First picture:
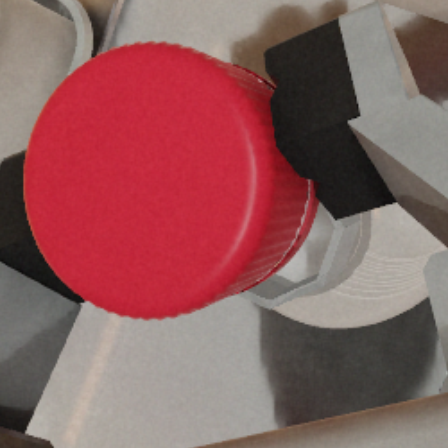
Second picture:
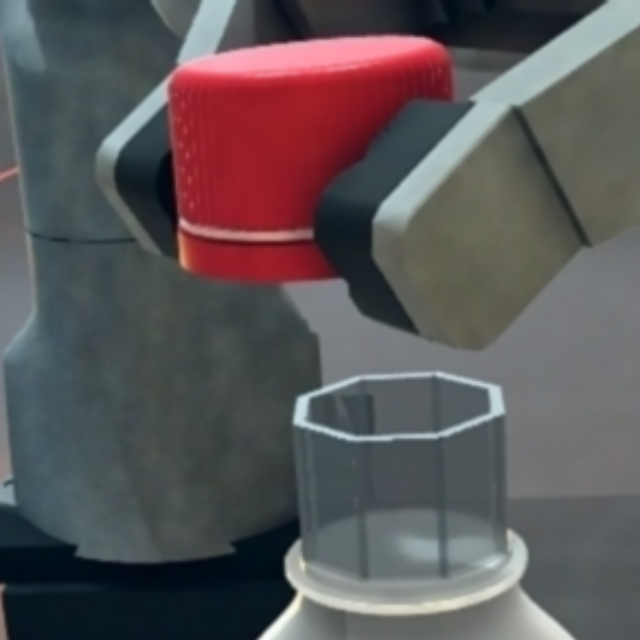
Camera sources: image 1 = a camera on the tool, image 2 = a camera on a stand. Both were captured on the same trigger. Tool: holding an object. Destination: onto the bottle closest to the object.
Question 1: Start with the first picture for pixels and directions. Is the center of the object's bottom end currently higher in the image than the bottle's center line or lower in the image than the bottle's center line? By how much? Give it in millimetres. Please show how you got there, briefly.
Leading end at [209, 178], bottle at [265, 229]
Gap along the axis ≈ 20.0 mm
Pushed straight on, it lands at [255, 177]
Its miss has a component of 53.3 px up in the image
Scale that way ≈ 6.0 px/mm
Offset = 53.3 / 6.0 = 8.9 mm
So: Higher, 8.9 mm
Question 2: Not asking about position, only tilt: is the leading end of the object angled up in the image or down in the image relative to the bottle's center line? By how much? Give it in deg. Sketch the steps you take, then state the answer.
Leading end at [209, 178]
20 mm back along its center line: [140, 179]
If it were straight, that would be at [138, 180]
The difference has a component of 1.2 px up in the image
At about 9.18 px/mm, that's 1.2 / 9.18 = 0.1 mm
Its tail end leans asin(0.1 / 20) = 0° that way
So: 0°
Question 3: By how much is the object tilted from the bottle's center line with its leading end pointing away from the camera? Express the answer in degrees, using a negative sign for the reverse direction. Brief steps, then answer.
If it were straight, the object would be seen about 23° from end-on
It's seen about 22° from end-on
Its tail end leans 23 - 22 = 1° toward the camera, so its leading end points away from the camera
So: 1
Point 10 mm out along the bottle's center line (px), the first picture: [245, 235]
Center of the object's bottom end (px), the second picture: [321, 251]
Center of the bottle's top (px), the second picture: [397, 404]
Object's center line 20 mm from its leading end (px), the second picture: [307, 68]
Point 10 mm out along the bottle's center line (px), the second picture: [393, 323]
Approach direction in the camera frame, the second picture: [0.09, 0.92, 0.37]
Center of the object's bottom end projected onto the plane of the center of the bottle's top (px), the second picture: [332, 420]
